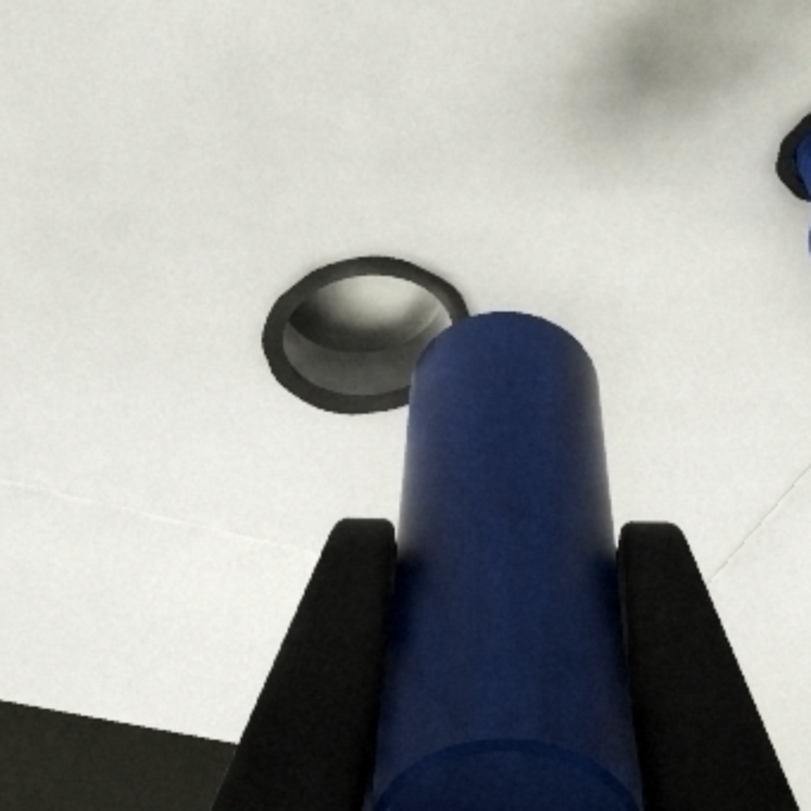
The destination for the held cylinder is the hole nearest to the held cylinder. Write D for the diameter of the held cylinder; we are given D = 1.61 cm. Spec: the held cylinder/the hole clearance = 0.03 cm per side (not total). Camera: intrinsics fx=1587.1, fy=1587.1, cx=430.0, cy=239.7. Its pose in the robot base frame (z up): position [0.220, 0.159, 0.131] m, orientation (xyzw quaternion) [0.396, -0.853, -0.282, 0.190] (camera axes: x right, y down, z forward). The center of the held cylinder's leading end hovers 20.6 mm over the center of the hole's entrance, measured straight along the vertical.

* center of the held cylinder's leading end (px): (504, 390)
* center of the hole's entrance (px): (368, 340)
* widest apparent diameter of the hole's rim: 171 px
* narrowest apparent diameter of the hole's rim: 125 px
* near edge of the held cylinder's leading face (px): (497, 308)
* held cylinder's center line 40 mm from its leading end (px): (506, 729)
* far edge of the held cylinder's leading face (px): (511, 467)
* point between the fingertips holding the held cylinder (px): (485, 541)
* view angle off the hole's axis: 43.0°
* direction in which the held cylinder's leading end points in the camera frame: [0.04, -0.46, 0.89]
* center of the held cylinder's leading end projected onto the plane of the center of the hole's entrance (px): (475, 238)
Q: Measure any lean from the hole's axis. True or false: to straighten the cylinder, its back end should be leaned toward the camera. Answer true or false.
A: false
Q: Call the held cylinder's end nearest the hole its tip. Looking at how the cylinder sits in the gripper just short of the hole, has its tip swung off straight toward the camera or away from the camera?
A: Its tip has swung 13.1° away from the camera.
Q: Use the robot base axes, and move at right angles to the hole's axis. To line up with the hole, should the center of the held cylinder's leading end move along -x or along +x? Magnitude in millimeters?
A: -x, 3 mm
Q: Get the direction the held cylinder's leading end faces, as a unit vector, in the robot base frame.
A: [-0.25, 0.02, -0.97]
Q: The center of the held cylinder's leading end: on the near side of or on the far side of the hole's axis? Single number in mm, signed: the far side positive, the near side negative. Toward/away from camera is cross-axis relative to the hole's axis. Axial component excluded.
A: -11
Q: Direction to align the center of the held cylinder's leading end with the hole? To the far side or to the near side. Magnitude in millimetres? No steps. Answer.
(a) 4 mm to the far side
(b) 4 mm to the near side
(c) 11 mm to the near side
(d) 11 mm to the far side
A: d
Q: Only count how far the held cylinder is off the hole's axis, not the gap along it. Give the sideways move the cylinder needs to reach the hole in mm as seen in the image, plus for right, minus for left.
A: -12 mm
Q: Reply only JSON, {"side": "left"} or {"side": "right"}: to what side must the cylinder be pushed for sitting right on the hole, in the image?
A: {"side": "left"}
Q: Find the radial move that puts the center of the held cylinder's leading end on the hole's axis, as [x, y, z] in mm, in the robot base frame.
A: [-3.1, 15.9, 0.0]
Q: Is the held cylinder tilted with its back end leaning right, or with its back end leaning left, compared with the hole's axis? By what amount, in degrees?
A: left, 6.5°
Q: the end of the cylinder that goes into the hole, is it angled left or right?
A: right
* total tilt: 14.6°
